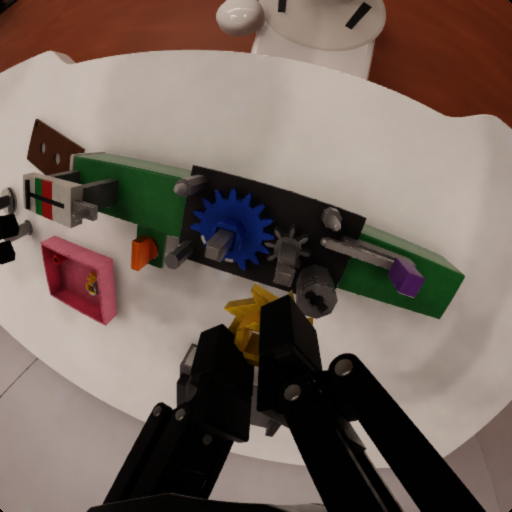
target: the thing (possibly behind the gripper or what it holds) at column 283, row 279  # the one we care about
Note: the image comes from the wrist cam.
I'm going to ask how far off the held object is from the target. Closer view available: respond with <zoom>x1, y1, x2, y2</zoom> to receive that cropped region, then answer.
<zoom>220, 240, 340, 360</zoom>
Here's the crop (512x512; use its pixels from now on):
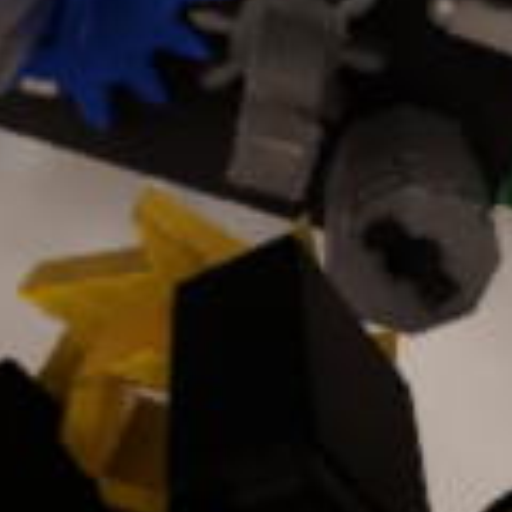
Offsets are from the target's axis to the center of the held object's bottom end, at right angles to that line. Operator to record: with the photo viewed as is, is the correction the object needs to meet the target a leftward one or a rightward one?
Rightward
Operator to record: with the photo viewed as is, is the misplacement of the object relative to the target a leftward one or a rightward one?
Leftward
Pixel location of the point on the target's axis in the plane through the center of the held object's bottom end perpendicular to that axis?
(252, 317)
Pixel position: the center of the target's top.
(272, 169)
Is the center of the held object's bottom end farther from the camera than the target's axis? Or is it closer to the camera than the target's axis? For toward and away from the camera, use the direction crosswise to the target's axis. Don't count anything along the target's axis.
Farther
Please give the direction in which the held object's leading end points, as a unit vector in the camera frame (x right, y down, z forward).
[0.23, -0.25, 0.94]
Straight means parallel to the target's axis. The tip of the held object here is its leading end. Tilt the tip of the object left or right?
Left
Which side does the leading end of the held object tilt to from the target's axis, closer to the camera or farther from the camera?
Farther
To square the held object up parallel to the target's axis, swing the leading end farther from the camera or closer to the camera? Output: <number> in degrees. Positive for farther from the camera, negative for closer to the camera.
-7.1
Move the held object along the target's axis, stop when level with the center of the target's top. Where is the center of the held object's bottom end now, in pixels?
(234, 208)
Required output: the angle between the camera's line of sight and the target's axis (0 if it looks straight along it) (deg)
28.1°
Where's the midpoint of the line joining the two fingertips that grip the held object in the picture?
(159, 384)
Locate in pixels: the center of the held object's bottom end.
(206, 360)
